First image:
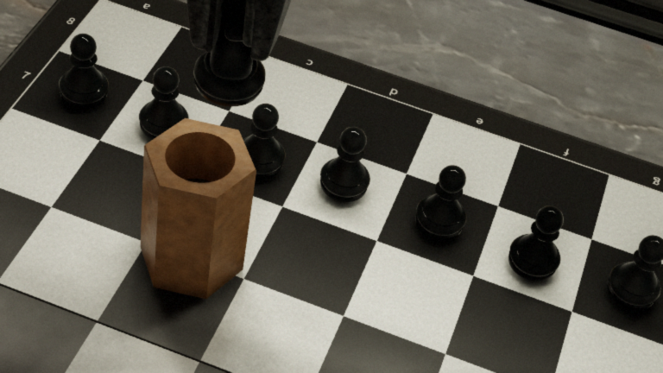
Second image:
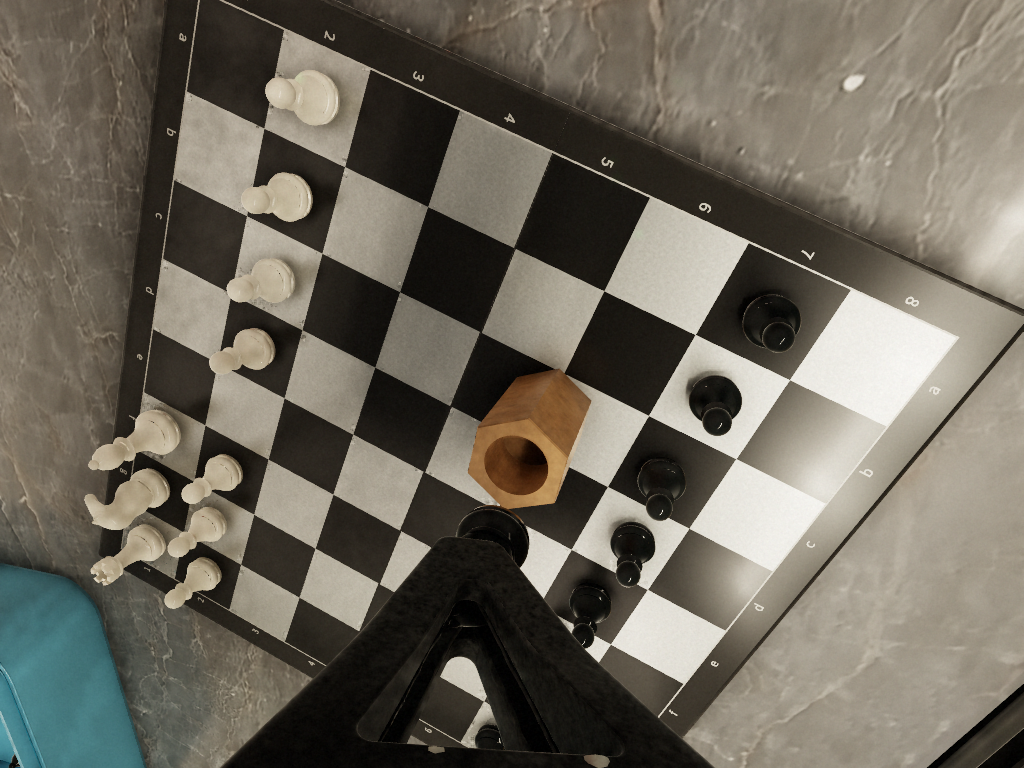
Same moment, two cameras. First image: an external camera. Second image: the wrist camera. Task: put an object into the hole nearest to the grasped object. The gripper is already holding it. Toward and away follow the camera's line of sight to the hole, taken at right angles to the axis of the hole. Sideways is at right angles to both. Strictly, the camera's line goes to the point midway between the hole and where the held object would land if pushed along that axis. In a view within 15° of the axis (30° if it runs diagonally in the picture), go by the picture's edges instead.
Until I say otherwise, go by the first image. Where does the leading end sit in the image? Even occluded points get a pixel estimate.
[228, 84]
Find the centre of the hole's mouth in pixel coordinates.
[200, 156]
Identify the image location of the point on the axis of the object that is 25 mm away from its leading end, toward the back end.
[237, 9]
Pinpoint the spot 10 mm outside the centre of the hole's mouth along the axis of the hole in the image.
[202, 131]
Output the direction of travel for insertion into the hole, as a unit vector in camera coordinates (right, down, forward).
[-0.14, 0.67, 0.73]
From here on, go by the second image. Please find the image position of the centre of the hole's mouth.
[515, 465]
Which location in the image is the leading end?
[496, 533]
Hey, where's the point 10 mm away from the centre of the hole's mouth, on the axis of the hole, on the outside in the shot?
[506, 482]
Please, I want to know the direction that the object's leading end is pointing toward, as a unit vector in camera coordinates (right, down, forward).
[0.26, -0.35, 0.90]
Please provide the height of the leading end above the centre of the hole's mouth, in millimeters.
26 mm
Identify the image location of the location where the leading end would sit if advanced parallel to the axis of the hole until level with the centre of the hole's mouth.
[522, 484]
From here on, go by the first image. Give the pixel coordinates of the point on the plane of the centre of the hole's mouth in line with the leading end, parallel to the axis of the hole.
[221, 153]
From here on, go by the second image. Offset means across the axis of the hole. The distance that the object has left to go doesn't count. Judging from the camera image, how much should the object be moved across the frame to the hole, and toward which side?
4 mm toward the left
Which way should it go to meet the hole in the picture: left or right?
Left
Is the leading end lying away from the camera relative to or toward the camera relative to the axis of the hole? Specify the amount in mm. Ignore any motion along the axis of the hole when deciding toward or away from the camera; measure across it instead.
away, 4 mm
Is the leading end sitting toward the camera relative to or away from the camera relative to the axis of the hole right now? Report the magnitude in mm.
away, 4 mm
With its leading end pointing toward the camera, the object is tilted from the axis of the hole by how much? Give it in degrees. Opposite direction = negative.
0
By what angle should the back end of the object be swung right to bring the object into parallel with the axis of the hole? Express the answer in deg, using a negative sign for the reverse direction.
-1
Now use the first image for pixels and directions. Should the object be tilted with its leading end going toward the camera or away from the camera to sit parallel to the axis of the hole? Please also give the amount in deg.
away, 1°
